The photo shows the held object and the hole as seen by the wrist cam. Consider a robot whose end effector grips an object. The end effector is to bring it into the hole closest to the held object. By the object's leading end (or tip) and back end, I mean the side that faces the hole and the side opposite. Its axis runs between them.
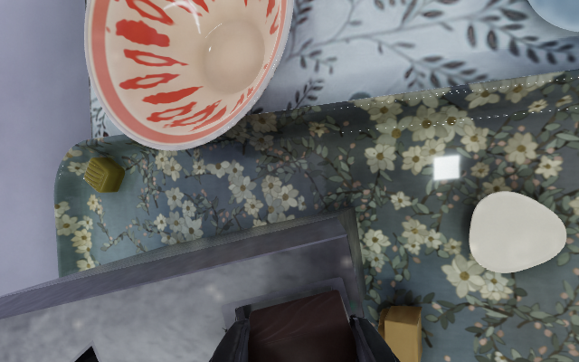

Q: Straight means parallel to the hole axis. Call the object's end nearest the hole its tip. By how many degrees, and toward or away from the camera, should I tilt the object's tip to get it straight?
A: 3 degrees, toward the camera.

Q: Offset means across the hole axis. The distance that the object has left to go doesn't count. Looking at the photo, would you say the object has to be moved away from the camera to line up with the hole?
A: Yes

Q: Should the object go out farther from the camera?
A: Yes

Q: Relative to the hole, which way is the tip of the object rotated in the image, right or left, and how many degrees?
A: Right, 3 degrees

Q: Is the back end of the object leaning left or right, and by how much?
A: Left, 3°

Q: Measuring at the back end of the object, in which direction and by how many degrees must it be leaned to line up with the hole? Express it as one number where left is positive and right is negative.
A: -3°

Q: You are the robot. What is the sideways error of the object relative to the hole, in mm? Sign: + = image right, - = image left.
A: +4.0 mm

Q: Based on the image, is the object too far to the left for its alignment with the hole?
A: No

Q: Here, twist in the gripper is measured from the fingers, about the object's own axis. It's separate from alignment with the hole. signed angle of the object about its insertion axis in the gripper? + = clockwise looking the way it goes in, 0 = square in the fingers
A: -14°

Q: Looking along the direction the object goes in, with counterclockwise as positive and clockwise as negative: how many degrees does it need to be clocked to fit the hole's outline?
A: -3°

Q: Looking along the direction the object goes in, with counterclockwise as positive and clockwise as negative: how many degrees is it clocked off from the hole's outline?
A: 3°
